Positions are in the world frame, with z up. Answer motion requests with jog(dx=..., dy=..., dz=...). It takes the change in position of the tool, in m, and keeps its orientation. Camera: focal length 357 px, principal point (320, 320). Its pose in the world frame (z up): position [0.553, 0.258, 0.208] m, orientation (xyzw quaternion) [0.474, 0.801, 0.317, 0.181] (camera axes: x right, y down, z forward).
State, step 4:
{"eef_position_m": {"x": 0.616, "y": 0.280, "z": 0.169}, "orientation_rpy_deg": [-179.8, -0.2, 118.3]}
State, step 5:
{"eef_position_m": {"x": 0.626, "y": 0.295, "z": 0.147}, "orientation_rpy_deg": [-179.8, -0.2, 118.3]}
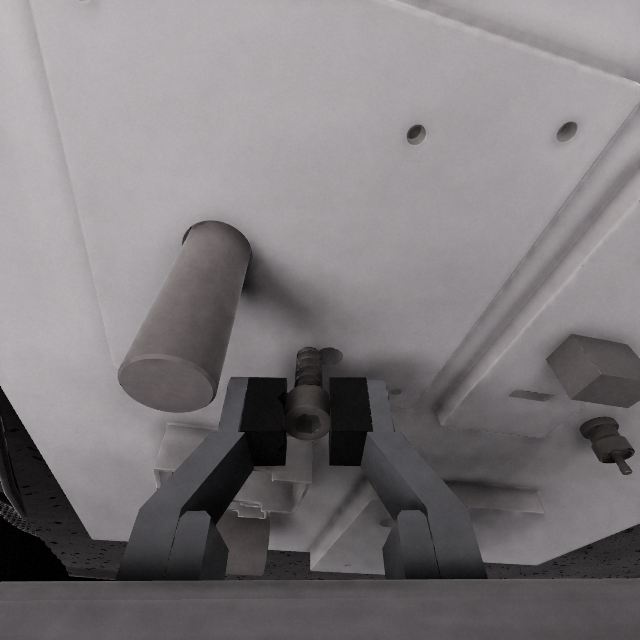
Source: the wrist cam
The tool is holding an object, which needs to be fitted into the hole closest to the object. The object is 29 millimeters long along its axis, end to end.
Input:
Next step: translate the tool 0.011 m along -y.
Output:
jog(dx=0.000, dy=-0.011, dz=0.000)
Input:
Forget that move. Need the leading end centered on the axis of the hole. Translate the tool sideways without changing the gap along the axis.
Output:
jog(dx=-0.001, dy=0.007, dz=0.000)
